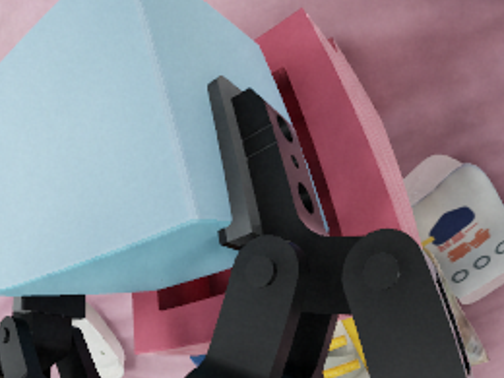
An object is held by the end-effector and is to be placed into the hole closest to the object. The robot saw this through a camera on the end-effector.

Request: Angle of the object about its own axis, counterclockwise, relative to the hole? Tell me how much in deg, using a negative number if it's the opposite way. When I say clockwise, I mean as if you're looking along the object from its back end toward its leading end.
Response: -1
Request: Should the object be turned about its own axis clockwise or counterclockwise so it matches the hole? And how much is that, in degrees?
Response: 1° counterclockwise
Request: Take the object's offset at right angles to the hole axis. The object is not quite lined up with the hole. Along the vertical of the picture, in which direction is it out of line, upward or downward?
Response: Upward
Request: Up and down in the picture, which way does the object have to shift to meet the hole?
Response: Down
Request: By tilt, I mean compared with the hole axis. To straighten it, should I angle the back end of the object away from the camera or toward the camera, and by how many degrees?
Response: Away from the camera, 8 degrees
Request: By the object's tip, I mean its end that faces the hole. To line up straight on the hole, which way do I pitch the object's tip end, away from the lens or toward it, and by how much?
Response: Toward the lens, 8°
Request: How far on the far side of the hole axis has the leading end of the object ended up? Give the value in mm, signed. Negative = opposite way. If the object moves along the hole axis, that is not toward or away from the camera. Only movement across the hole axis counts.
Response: 4.6
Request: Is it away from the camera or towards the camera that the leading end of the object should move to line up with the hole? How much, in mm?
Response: 4.6 mm towards
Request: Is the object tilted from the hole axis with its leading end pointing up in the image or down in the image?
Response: up
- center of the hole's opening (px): (225, 190)
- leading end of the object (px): (208, 172)
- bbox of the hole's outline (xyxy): [146, 65, 346, 311]
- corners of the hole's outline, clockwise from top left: (146, 151), (283, 65), (346, 250), (158, 311)
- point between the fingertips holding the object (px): (127, 164)
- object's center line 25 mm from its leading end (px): (164, 160)
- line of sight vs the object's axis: 35°
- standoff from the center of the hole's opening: 7.4 mm
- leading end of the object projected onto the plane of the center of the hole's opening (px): (220, 179)
